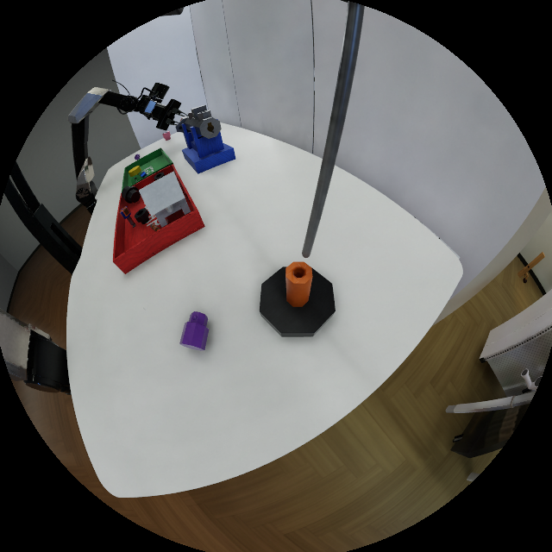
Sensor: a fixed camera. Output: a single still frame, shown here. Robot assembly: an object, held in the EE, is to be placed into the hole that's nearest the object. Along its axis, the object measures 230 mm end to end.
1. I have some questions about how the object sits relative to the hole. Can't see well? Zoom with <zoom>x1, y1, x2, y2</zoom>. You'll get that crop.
<zoom>250, 210, 350, 310</zoom>
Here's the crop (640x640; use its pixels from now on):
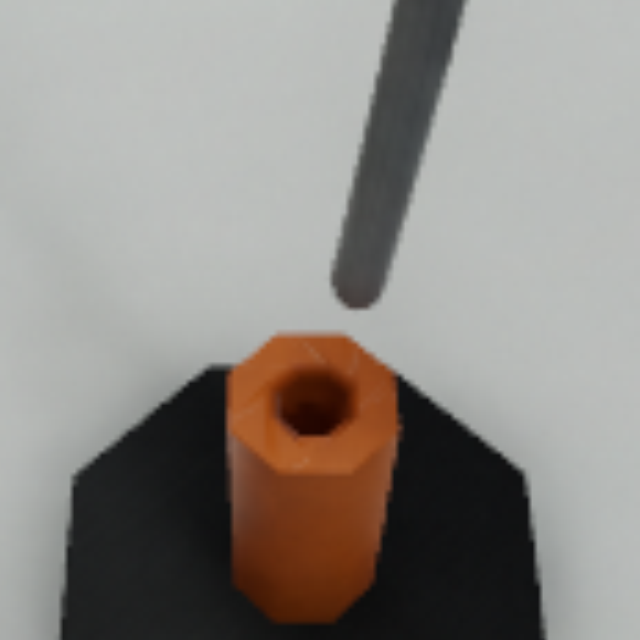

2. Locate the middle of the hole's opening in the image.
[313, 400]

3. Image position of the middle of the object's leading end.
[354, 296]

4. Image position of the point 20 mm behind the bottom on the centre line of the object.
[387, 169]

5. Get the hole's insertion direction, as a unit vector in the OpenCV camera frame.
[0.06, 0.54, 0.84]

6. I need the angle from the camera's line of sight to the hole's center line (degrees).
34 degrees

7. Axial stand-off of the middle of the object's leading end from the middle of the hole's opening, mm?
12 mm

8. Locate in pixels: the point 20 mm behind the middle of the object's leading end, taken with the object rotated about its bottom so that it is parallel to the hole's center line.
[364, 172]

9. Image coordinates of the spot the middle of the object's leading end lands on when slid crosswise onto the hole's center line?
[316, 340]

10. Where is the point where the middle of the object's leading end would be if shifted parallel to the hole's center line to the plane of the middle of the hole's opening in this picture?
[348, 357]

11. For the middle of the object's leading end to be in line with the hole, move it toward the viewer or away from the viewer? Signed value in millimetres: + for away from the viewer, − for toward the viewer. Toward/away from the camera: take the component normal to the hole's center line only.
-7

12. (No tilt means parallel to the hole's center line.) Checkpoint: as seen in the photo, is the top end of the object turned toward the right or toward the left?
right

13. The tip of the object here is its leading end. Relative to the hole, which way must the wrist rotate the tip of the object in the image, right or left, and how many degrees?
Right, 7 degrees

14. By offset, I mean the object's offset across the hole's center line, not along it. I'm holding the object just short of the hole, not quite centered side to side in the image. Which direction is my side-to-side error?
Rightward.

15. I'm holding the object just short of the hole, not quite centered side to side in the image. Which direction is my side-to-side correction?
Leftward.

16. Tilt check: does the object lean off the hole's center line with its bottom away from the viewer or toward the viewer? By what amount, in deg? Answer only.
Toward, 3 degrees

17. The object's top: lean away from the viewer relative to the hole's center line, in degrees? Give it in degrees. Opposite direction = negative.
3
